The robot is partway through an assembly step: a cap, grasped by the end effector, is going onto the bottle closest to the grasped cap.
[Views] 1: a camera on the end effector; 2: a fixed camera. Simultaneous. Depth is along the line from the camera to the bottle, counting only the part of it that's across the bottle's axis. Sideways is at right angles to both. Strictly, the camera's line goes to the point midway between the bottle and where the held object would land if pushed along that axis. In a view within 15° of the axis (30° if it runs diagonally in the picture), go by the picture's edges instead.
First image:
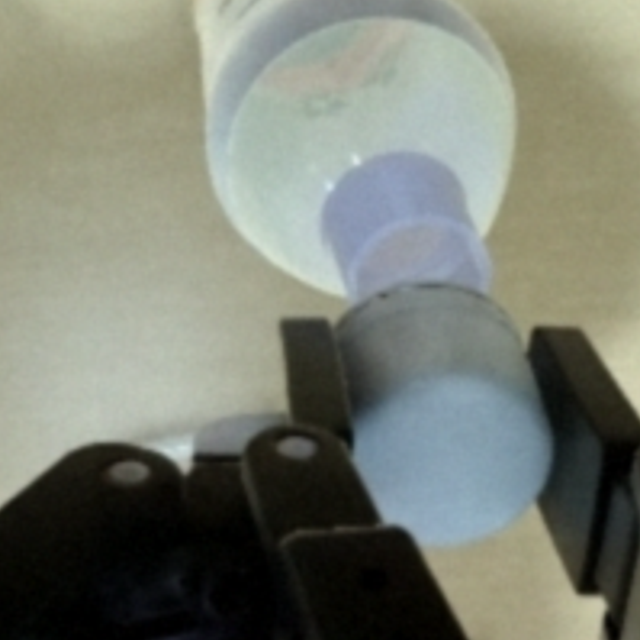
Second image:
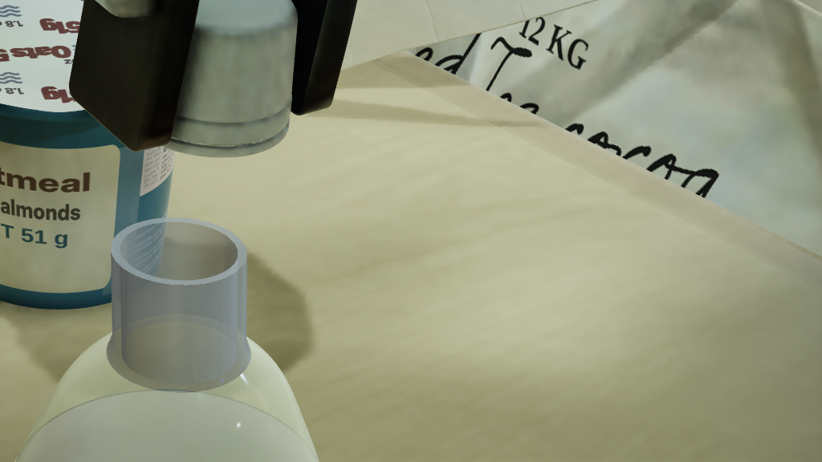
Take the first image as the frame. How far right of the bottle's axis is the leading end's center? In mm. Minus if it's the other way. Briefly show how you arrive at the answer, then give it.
Leading end at (418, 370), bottle at (419, 281)
Gap along the axis ≈ 25.2 mm
Pushed straight on, it lands at (388, 287)
Its miss has a component of 31.1 px left
Scale that way ≈ 5.96 px/mm
Offset = 31.1 / 5.96 = 5.2 mm
=> -5.2
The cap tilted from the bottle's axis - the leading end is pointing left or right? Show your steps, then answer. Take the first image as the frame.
Leading end at (418, 370)
20 mm back along its center line: (438, 445)
If it were straight, that would be at (447, 451)
The difference has a component of 7.0 px left
At about 7.39 px/mm, that's 7.0 / 7.39 = 0.9 mm
Its rear end leans asin(0.9 / 20) = 3° that way, so its leading end points right
=> right
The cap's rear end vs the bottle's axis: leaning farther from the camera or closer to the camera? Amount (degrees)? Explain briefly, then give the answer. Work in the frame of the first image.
If it were straight, the cap would be seen about 36° from end-on
It's seen about 32° from end-on
Its rear end leans 36 - 32 = 4° closer to the camera, so its leading end points farther from the camera
=> closer, 4°
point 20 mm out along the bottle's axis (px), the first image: (445, 344)
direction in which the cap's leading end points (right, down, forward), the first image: [0.00, -0.50, 0.87]
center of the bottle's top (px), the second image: (178, 250)
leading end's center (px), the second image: (203, 117)
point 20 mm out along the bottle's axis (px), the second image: (183, 153)
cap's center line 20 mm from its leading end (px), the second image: (217, 16)
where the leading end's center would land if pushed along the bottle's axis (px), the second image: (197, 239)
